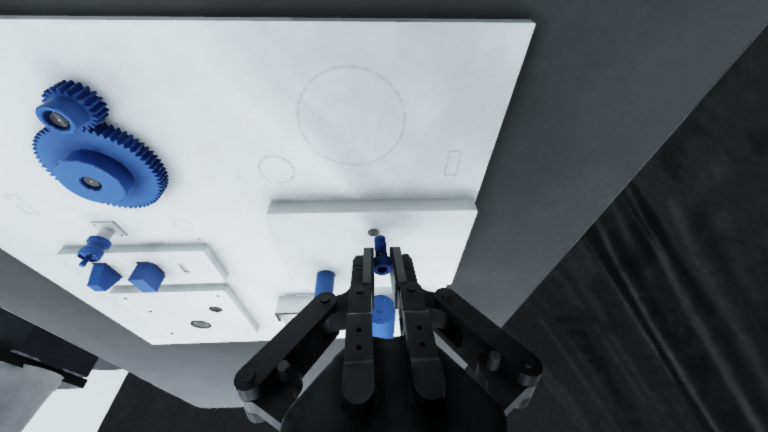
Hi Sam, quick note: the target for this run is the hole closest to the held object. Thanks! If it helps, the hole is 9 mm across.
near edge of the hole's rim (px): [373, 228]
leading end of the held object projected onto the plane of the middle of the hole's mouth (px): [379, 230]
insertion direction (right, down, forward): [-0.04, -0.74, 0.68]
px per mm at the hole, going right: 1.3
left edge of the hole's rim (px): [367, 232]

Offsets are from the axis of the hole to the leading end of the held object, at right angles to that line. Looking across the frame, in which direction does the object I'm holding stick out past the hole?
To the right.

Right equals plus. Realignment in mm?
-4.4 mm
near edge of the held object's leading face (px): [379, 234]
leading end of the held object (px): [379, 238]

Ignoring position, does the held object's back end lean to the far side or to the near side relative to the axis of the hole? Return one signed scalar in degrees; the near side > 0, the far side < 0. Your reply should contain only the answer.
+3.3

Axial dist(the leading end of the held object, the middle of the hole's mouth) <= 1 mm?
no

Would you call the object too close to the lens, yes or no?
Yes

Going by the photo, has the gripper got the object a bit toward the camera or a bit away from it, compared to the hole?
A bit toward the camera, 2.3 mm.
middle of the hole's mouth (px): [373, 232]
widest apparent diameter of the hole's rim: 12 px
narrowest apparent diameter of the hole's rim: 8 px
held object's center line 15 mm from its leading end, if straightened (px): [380, 255]
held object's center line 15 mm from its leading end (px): [381, 254]
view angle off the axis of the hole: 50.6 degrees
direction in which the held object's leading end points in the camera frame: [-0.08, -0.69, 0.72]
